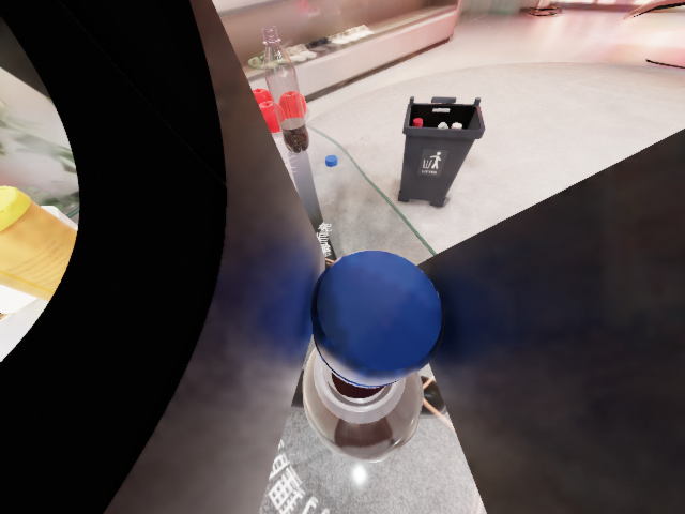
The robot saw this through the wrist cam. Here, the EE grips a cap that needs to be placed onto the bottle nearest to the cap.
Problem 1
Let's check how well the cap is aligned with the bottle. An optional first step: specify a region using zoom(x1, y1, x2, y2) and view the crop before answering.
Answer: zoom(270, 240, 470, 440)
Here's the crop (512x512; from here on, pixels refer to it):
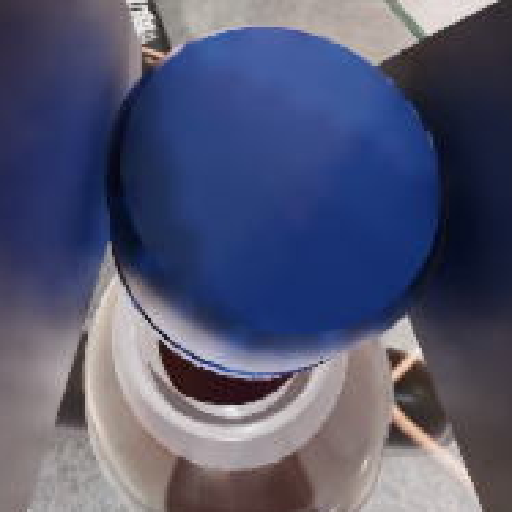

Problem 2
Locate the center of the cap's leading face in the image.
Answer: (248, 220)

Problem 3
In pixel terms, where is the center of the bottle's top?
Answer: (223, 296)

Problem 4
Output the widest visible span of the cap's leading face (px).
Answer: 287

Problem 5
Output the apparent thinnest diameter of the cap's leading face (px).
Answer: 264

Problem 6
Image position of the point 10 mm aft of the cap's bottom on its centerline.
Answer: (262, 192)

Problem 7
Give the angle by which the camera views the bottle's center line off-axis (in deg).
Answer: 12

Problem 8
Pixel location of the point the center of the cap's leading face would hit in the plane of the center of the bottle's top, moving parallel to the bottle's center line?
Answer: (248, 238)

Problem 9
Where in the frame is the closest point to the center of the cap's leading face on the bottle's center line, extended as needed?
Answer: (221, 283)

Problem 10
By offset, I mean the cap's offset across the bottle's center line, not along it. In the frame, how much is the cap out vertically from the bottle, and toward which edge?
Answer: 6.6 mm, toward the top edge

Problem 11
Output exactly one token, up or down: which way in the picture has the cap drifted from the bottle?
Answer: up

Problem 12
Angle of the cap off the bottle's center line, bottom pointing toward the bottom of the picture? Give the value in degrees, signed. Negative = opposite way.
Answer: -3

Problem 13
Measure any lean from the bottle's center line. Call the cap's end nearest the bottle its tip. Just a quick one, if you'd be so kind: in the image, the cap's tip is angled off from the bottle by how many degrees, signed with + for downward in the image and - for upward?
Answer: -3°

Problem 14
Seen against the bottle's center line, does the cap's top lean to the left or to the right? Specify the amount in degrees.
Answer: 8° right

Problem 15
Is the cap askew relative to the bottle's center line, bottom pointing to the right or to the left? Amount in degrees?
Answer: 8° left

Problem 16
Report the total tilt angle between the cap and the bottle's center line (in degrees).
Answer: 8
